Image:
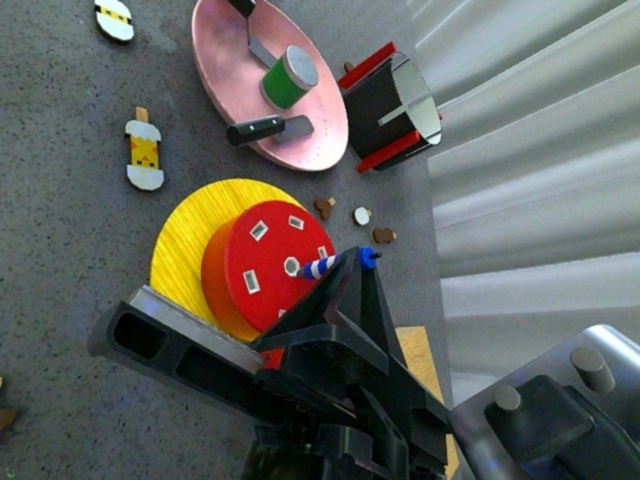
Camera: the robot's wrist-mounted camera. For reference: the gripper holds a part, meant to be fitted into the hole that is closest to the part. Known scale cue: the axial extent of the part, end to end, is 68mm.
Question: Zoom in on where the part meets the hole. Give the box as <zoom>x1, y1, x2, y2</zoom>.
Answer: <zoom>250, 220, 350, 320</zoom>
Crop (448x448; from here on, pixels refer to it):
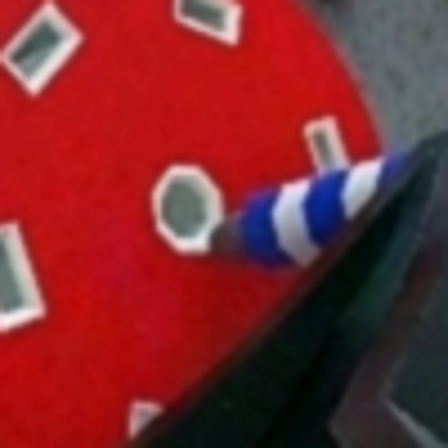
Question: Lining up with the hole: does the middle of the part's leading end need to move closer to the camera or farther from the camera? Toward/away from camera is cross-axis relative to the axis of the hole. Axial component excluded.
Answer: Farther
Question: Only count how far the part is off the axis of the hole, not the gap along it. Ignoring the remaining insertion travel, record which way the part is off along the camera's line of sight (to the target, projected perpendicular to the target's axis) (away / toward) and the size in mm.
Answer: Toward, 3 mm
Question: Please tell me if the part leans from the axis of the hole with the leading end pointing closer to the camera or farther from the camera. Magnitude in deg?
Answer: 0°
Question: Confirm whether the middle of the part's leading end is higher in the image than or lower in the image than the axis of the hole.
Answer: Lower
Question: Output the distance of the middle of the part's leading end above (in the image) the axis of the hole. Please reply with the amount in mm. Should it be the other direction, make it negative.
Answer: -7
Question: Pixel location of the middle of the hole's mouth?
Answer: (189, 209)
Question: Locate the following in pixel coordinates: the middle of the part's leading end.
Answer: (220, 243)
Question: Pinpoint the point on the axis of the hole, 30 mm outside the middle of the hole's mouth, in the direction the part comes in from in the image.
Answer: (316, 172)
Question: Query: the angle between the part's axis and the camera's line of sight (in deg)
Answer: 42°
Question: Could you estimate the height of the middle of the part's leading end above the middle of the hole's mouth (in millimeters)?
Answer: 9 mm
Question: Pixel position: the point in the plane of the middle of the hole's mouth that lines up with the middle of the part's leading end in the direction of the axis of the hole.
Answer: (186, 252)
